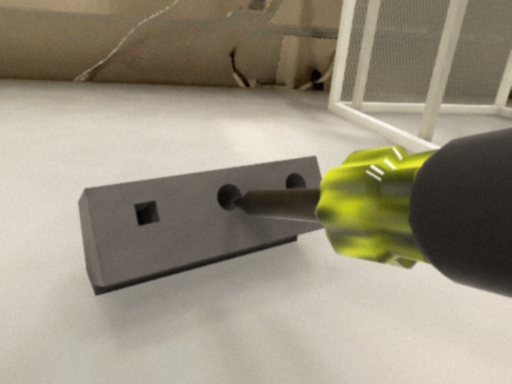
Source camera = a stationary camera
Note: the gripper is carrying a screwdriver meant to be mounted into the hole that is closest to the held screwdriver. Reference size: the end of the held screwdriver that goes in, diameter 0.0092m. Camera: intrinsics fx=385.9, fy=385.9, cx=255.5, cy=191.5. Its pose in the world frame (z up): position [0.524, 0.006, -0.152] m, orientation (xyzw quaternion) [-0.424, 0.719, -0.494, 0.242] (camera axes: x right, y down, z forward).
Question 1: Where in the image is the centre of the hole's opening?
(229, 197)
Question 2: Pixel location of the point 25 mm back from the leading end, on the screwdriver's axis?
(268, 203)
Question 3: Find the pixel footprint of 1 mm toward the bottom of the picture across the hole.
2.6
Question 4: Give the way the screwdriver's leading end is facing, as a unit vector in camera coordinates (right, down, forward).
[-0.50, 0.01, 0.87]
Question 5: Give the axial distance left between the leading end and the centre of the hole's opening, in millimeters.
1.3 mm
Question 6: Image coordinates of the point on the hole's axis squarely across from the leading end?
(231, 196)
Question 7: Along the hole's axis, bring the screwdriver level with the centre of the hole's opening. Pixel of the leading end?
(232, 202)
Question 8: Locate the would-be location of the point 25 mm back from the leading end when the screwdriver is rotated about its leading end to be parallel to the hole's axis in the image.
(267, 189)
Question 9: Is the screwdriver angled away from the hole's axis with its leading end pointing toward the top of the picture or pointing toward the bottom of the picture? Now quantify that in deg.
Up, 10°
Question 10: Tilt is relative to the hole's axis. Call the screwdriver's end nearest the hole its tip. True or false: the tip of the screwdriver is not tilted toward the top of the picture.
False
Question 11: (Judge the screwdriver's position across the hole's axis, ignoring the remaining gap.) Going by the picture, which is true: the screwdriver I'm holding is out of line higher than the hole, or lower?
lower
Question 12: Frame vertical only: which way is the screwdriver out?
Toward the bottom
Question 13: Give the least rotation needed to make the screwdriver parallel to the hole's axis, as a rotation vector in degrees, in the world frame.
[0, 10, 1]
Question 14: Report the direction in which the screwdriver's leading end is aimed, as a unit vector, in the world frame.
[0.92, -0.01, -0.39]
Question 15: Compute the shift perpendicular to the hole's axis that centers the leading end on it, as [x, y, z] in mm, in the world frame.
[1.2, 0.7, 1.9]
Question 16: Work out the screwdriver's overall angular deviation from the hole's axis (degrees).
10°
